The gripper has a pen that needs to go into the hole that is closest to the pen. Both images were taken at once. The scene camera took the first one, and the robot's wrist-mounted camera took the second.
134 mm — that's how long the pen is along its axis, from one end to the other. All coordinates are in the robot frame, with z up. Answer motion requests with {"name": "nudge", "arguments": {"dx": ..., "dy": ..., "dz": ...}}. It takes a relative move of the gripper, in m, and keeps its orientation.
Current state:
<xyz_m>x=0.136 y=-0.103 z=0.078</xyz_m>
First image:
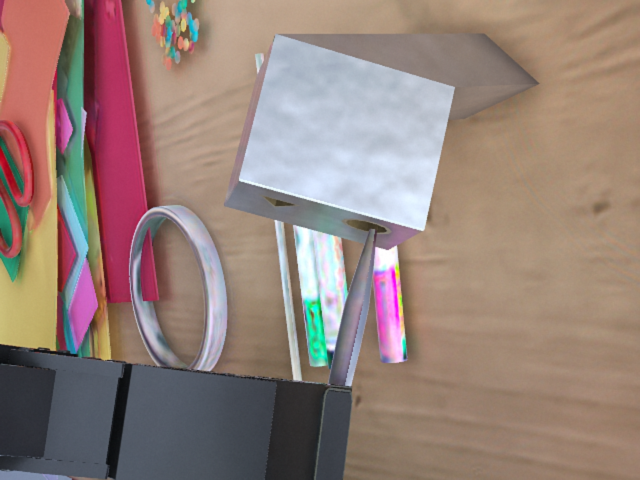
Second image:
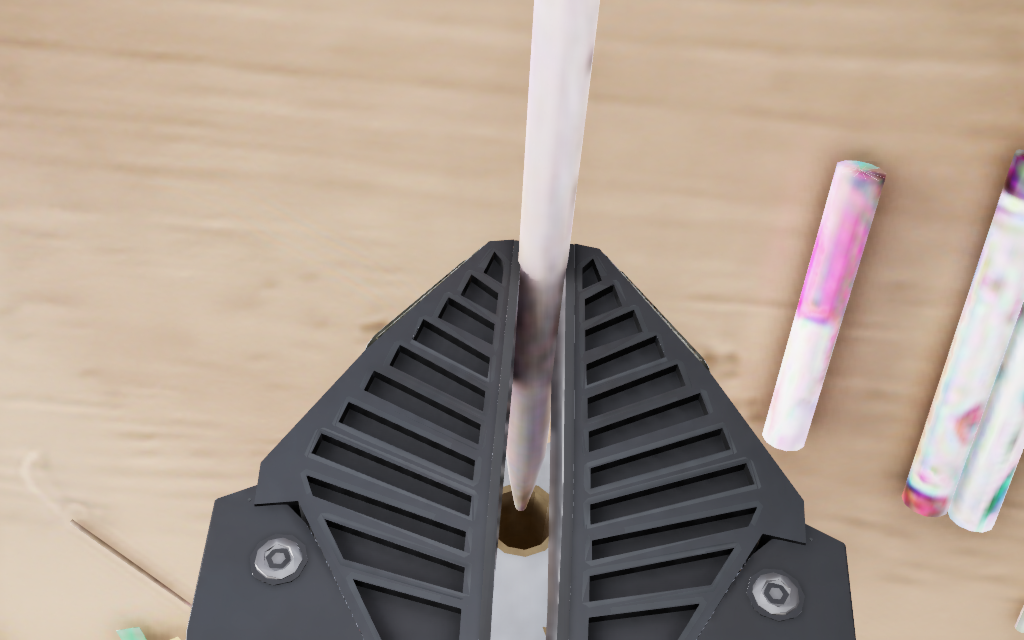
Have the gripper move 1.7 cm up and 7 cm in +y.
{"name": "nudge", "arguments": {"dx": 0.000, "dy": 0.070, "dz": 0.017}}
